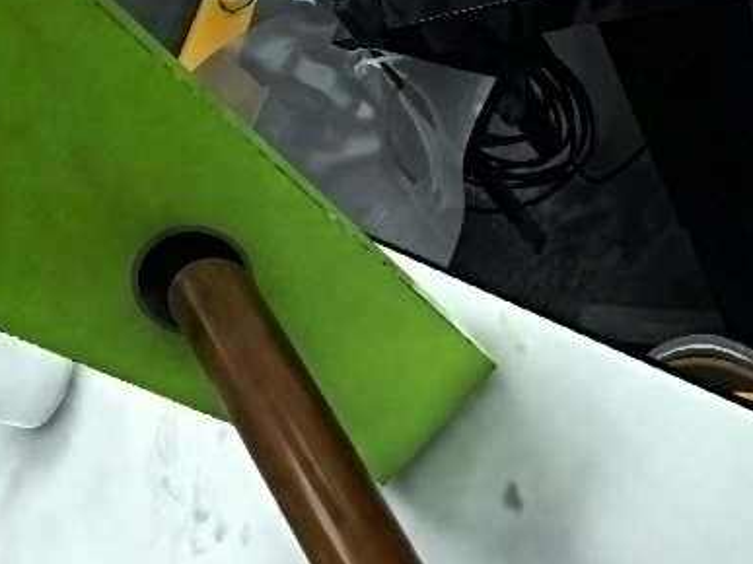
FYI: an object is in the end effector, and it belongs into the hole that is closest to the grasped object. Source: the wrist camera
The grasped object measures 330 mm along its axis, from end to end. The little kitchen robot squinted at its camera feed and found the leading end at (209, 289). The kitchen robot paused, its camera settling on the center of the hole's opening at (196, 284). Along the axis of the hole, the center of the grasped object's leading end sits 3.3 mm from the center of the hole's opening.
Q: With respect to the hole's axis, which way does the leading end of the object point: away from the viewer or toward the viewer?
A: toward
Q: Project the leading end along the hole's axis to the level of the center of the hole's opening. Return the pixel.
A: (203, 280)
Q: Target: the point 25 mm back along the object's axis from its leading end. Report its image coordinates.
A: (263, 382)
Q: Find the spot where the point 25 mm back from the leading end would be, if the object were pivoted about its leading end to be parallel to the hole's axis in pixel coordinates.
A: (259, 368)
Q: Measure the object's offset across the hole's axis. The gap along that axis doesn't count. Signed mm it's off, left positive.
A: -1.5 mm
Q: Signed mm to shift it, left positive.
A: 1.5 mm
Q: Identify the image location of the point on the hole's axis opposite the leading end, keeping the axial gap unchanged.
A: (201, 293)
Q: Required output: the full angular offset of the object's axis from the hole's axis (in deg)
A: 8
